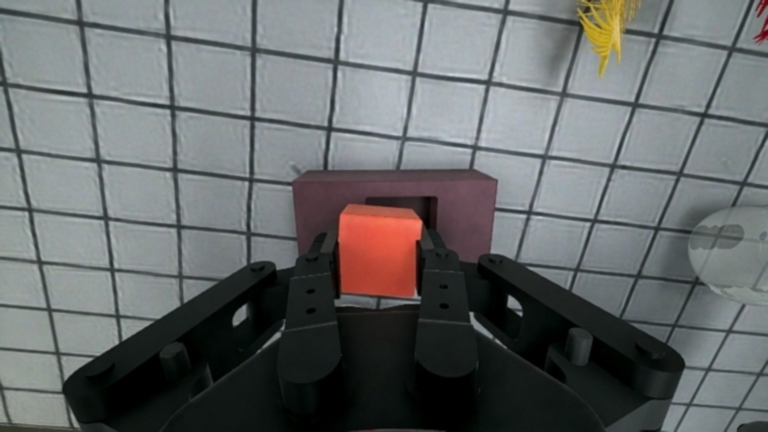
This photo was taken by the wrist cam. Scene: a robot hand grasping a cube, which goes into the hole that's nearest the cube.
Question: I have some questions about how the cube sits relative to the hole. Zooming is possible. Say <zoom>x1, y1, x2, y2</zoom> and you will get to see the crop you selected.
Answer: <zoom>250, 120, 470, 340</zoom>
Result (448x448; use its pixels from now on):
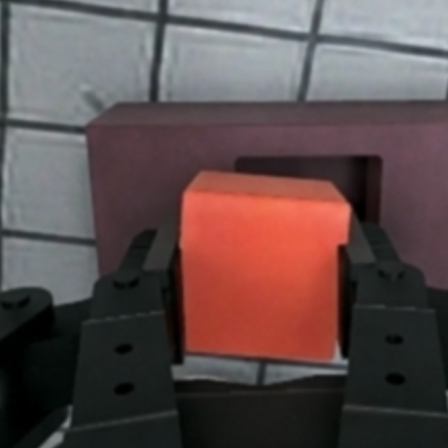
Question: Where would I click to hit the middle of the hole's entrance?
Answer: [308, 226]
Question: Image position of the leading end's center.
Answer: [260, 241]
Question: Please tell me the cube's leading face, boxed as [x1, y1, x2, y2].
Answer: [190, 169, 332, 309]
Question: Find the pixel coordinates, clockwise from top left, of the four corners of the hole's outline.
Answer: [234, 156], [382, 155], [376, 291], [237, 293]
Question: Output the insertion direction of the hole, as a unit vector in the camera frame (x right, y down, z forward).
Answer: [-0.03, -0.29, 0.96]
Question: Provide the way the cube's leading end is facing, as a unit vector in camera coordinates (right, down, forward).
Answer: [-0.02, -0.15, 0.99]
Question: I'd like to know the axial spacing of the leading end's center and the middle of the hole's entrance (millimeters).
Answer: 3.7 mm
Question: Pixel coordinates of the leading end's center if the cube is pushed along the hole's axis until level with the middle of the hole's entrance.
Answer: [260, 236]
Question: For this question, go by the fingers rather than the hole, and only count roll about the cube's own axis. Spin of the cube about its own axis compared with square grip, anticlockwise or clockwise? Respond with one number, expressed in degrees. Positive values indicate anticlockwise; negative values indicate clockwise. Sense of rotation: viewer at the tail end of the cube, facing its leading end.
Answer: -7
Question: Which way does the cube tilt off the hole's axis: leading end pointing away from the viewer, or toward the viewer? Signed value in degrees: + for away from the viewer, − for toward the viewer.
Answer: +8
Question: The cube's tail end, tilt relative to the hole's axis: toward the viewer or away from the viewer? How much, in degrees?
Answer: toward, 8 deg
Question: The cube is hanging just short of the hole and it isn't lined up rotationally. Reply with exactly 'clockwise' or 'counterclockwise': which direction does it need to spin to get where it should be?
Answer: counterclockwise
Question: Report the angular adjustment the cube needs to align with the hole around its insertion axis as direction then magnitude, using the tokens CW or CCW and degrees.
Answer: CCW 5
